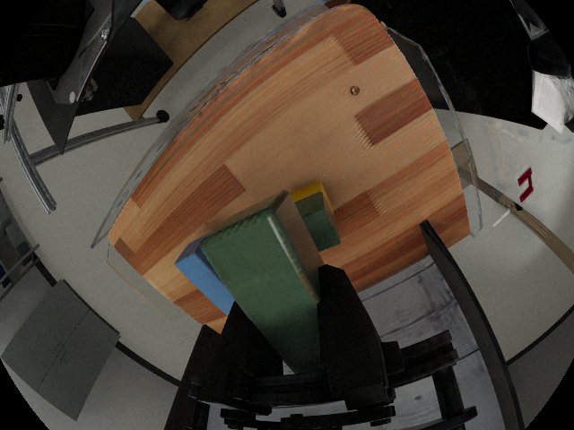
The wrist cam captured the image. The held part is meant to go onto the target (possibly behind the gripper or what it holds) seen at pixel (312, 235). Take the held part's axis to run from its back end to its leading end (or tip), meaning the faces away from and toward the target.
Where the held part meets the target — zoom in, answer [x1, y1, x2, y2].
[110, 150, 370, 410]
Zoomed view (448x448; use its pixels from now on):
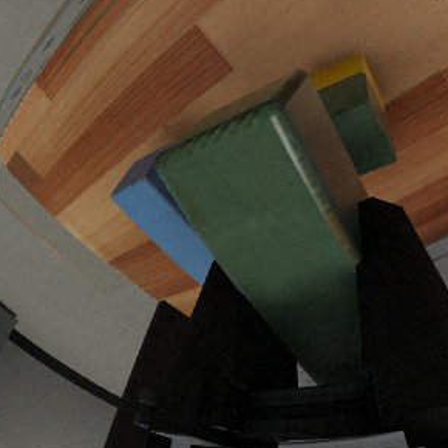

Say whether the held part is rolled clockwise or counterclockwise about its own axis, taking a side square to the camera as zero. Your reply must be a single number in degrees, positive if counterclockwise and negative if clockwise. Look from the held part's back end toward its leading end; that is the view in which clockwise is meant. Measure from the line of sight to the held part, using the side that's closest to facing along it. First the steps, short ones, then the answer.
Across its leading end, its midline runs from [282, 245] to [379, 213]
Square to the camera, that would run from [276, 220] to [382, 240]
So it's rolled about 35° counterclockwise
Final answer: 35

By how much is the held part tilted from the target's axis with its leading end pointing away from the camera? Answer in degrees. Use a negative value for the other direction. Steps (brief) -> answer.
If it were straight, the held part would be seen about 46° from end-on
It's seen about 36° from end-on
Its back end leans 46 - 36 = 10° towards the camera, so its leading end points away from the camera
Final answer: 10

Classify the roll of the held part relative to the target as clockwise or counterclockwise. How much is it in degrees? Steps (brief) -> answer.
Across its leading end, its midline runs from [282, 245] to [379, 213]
Matched to the target, that would run from [284, 246] to [378, 211]
So it's rolled about 3° clockwise
Final answer: clockwise, 3°

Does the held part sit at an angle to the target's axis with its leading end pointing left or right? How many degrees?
right, 5°

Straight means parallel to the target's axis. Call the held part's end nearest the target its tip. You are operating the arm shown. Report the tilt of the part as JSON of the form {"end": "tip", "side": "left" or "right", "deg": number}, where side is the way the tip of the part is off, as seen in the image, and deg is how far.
{"end": "tip", "side": "right", "deg": 5}

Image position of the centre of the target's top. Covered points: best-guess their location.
[348, 147]

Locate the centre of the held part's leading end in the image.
[329, 230]

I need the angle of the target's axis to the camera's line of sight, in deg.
34°

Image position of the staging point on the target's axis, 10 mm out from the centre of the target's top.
[348, 163]

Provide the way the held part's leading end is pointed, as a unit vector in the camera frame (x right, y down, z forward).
[0.17, -0.30, 0.94]

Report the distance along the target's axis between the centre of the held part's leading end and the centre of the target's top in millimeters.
43.0 mm

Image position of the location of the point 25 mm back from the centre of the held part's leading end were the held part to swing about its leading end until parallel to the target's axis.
[324, 305]

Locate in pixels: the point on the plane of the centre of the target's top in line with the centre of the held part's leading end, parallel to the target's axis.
[333, 146]
